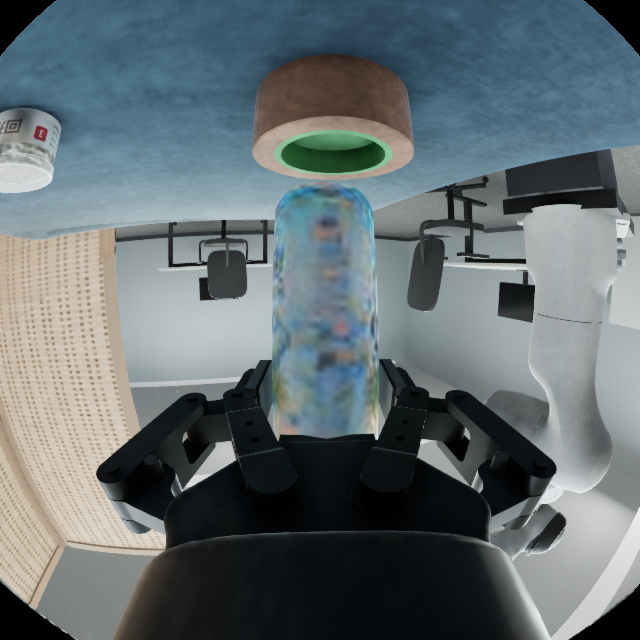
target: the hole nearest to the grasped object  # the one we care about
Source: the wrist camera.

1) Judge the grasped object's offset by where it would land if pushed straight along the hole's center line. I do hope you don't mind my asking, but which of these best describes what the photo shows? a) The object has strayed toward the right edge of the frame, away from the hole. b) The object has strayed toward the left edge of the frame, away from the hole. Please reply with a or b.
b
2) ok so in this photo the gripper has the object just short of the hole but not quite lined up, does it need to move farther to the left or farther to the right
farther to the right
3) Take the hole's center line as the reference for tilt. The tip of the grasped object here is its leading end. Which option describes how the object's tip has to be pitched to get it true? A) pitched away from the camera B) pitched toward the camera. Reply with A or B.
B
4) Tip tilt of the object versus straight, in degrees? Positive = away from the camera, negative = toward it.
+15°
